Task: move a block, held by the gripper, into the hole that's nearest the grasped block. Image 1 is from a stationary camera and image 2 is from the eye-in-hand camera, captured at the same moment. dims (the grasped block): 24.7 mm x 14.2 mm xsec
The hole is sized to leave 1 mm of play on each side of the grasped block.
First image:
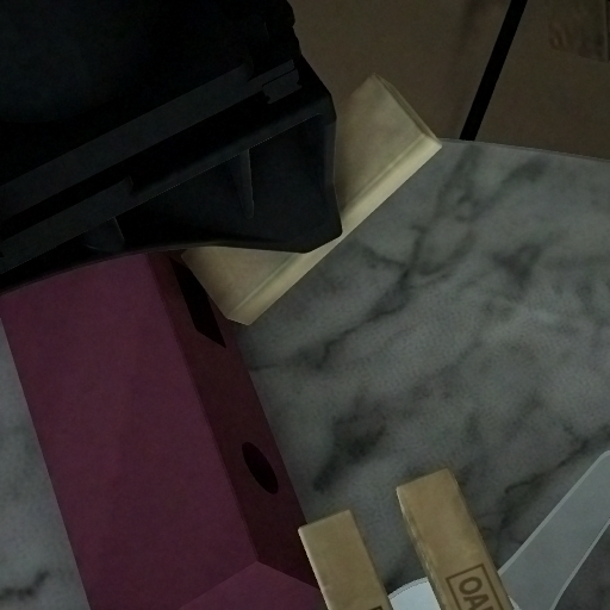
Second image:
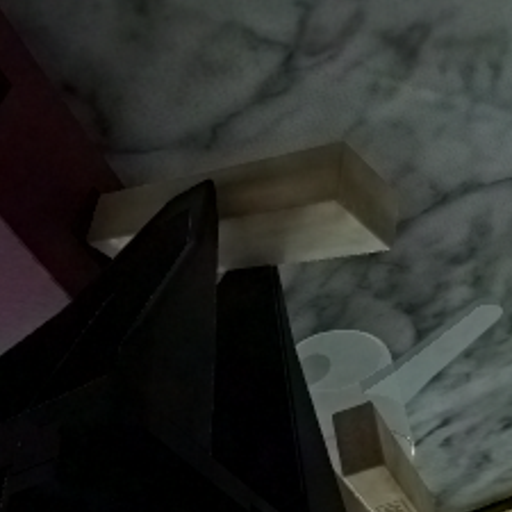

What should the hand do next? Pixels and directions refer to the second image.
Tilt the block's tail end 4.3° toward the bottom of the picture and 8.9° to the far side, pivoting on its leading end. Roll it 12.5° clockwise, as seen from its tail end. Then guide it straight in.
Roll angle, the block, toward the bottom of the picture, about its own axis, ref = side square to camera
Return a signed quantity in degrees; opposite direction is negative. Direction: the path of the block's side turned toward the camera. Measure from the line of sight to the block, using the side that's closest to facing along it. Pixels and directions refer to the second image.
-33.2
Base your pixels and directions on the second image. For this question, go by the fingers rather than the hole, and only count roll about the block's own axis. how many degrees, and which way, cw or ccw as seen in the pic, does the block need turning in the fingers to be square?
14.0° cw
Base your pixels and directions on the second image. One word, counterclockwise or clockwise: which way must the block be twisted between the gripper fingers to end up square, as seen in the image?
clockwise
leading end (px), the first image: (213, 291)
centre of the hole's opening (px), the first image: (197, 302)
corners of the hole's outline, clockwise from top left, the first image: (168, 255), (199, 276), (227, 349), (196, 330)
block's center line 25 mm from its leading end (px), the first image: (277, 232)
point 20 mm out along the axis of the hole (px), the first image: (254, 265)
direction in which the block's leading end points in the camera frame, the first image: [-0.72, 0.66, 0.22]
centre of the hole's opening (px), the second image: (106, 239)
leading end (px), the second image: (123, 238)
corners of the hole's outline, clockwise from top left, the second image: (92, 184), (140, 247), (120, 292), (69, 230)
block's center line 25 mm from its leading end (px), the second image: (193, 227)
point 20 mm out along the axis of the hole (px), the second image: (167, 235)
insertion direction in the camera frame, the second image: [-0.88, 0.10, 0.46]
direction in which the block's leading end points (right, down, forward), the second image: [-0.79, 0.18, 0.58]
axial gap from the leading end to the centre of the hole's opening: 6 mm
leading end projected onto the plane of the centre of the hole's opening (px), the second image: (106, 239)
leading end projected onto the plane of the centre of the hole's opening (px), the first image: (197, 302)
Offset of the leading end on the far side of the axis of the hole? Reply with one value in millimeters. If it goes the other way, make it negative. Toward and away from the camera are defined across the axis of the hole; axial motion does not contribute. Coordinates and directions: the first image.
0
